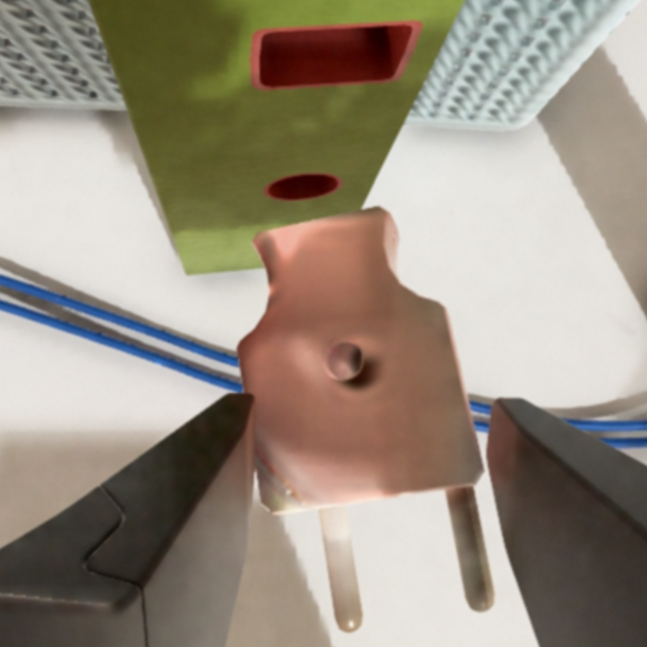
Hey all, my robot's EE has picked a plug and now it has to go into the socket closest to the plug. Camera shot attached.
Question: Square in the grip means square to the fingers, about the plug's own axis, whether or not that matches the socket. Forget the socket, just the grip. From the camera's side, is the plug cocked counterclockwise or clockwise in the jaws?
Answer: counterclockwise

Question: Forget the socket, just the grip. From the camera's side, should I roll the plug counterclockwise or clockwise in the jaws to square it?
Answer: clockwise

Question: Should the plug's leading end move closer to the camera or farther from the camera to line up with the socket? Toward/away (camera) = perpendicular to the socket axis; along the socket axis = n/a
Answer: Closer

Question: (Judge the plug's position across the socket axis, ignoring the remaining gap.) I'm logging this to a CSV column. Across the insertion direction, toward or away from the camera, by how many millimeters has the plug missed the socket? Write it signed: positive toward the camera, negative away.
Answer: -3.0

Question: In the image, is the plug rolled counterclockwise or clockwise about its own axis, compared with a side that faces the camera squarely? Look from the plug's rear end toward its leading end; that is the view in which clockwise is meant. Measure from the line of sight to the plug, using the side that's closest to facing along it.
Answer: Counterclockwise

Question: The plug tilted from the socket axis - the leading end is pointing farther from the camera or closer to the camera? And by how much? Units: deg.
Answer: Farther, 7.1°

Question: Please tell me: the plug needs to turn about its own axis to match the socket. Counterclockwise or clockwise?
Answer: Clockwise

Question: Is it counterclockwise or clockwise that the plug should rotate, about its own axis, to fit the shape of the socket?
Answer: Clockwise

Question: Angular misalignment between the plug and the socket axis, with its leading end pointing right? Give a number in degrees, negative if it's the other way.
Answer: -1.5

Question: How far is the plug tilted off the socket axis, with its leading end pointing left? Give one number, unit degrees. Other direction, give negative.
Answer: 1.5

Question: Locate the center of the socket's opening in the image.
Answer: (332, 57)

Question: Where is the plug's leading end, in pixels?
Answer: (326, 231)

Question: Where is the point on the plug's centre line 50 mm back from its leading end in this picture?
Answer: (376, 555)

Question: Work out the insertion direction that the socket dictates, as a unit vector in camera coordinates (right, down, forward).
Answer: [-0.12, -0.98, 0.15]

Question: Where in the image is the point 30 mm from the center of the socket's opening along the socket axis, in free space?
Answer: (356, 236)

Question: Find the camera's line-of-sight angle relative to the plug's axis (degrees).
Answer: 67.5°

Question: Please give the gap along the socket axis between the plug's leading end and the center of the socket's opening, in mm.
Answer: 27.7 mm

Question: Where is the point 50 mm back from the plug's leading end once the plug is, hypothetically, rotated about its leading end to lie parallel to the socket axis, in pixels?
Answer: (367, 551)

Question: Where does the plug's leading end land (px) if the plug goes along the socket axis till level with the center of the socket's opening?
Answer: (306, 70)
